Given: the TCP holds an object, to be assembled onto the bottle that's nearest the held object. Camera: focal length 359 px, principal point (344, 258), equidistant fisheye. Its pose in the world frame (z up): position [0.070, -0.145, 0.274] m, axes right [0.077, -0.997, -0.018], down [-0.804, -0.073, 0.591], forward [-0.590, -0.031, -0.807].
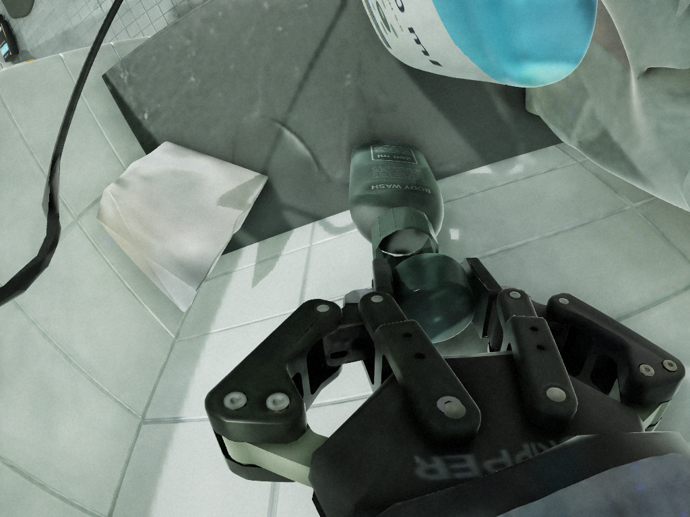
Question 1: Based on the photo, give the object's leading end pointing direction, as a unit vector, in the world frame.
[-0.02, 0.00, -1.00]

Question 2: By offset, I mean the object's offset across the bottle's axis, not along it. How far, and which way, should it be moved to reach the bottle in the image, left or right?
7 mm left

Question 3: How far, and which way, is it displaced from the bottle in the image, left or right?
7 mm right

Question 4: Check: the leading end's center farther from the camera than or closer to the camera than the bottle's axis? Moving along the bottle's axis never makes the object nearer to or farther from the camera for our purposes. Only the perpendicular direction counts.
farther

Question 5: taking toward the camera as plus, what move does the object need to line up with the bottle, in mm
+7 mm

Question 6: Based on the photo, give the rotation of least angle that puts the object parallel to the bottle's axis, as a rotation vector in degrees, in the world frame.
[0, -1, 0]

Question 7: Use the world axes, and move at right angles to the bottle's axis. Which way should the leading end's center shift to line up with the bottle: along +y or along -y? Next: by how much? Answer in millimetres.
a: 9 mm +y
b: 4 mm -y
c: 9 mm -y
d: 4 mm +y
a

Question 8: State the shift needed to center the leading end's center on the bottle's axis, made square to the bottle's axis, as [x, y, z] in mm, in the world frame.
[4.6, 8.8, 0.0]

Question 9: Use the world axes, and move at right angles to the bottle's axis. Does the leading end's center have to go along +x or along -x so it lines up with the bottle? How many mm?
5 mm +x
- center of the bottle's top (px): (405, 255)
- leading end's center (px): (426, 282)
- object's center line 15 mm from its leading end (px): (431, 304)
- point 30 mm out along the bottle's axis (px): (414, 296)
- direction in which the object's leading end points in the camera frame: [0.02, -0.57, 0.82]
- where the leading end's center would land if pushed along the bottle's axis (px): (421, 263)
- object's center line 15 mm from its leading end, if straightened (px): (431, 304)
